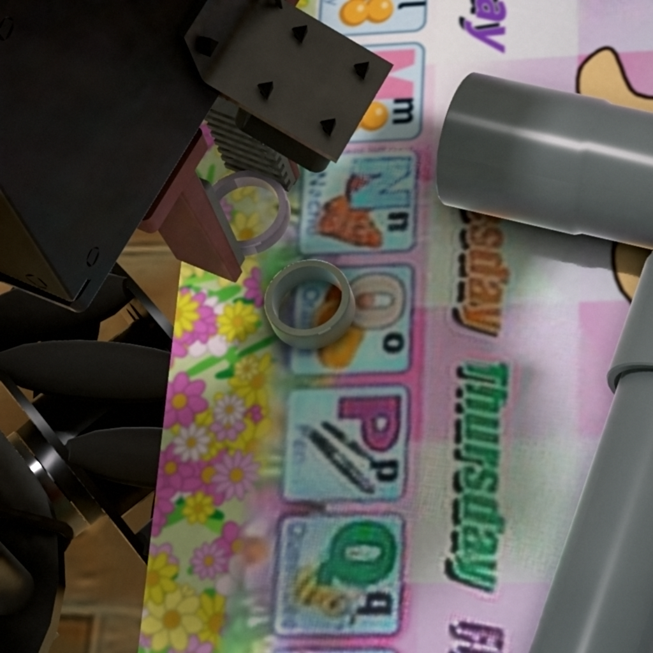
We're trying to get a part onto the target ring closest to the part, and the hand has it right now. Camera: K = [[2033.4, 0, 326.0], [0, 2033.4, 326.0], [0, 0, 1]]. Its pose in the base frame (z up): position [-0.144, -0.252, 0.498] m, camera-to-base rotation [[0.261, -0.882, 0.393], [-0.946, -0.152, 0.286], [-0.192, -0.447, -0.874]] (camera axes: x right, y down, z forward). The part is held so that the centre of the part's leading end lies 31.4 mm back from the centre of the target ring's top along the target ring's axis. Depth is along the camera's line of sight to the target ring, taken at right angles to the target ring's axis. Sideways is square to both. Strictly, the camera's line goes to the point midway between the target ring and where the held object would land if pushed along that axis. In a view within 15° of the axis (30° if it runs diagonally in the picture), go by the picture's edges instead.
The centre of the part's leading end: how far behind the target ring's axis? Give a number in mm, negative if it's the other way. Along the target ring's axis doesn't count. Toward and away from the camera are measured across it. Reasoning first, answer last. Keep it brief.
Lower end at (246, 217), target ring at (306, 297)
Gap along the axis ≈ 31.4 mm
Pushed straight on, it lands at (272, 272)
Its miss has a component of 36.7 px away from the viewer
Scale that way ≈ 3.09 px/mm
Offset = 36.7 / 3.09 = 11.9 mm
=> 11.9

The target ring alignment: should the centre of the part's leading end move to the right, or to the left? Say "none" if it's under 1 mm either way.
right

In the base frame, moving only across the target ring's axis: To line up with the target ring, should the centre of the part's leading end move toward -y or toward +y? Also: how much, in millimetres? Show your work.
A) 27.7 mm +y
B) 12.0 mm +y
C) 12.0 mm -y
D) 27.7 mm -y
Move to the right ≈ 6.1 mm, along [0.60, -0.80, 0.00]
Move away from the viewer ≈ -11.9 mm, along [0.80, 0.60, 0.00]
y: 6.1 × -0.8 + -11.9 × 0.6 = -12.0 mm
=> C

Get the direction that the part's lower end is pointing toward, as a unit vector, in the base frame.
[0.00, 0.01, -1.00]

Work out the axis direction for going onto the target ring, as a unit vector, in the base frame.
[0.00, 0.00, -1.00]

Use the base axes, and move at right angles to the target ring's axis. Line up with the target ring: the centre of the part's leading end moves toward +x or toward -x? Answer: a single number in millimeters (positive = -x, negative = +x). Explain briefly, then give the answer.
Move to the right ≈ 6.1 mm, along [0.60, -0.80, 0.00]
Move away from the viewer ≈ -11.9 mm, along [0.80, 0.60, 0.00]
x: 6.1 × 0.6 + -11.9 × 0.8 = -5.9 mm
=> 5.9
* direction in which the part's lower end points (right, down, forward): [0.18, 0.45, 0.88]
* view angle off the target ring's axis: 30°
